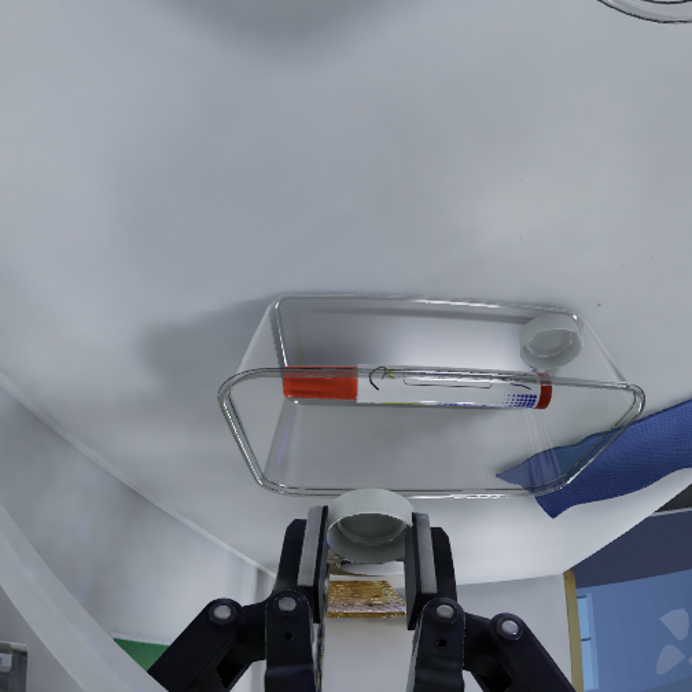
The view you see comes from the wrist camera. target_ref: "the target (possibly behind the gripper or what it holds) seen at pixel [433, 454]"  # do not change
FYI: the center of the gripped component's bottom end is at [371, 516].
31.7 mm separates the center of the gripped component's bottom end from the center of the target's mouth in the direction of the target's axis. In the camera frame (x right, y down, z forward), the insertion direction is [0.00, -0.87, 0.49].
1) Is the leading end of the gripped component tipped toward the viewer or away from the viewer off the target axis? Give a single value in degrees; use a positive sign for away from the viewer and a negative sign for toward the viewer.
20
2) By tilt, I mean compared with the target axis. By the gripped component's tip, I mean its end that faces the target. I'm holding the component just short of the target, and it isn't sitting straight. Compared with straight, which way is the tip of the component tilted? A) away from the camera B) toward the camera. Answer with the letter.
A
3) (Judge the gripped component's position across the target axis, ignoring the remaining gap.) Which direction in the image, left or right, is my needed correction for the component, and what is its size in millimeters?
Right, 25.5 mm
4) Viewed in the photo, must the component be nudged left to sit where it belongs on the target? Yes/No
No
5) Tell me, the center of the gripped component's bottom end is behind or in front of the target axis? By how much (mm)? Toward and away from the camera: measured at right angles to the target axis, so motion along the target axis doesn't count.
16.1 mm in front
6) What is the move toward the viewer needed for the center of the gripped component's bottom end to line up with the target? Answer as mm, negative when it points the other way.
-16.1
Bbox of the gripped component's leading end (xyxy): [327, 487, 414, 541]
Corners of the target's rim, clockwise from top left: [212, 378], [657, 392], [552, 495], [265, 494]
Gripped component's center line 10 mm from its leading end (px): [371, 538]
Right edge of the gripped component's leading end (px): [415, 514]
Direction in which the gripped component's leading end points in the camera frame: [0.02, -0.65, 0.76]
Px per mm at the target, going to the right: 2.3
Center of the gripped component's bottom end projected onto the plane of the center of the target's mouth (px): [370, 439]
